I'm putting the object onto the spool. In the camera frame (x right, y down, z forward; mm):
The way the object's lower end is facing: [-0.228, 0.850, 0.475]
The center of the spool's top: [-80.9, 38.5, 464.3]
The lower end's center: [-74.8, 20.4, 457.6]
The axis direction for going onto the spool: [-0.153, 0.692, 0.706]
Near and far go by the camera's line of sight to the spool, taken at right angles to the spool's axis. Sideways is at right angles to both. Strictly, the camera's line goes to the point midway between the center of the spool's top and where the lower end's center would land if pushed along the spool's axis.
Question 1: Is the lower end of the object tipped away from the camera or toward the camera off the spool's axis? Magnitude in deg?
toward, 16°
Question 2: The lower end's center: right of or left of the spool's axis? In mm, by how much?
right, 3.9 mm
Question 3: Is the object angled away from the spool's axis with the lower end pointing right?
no
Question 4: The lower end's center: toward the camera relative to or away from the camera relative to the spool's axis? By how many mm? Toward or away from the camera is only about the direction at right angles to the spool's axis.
away, 7.9 mm
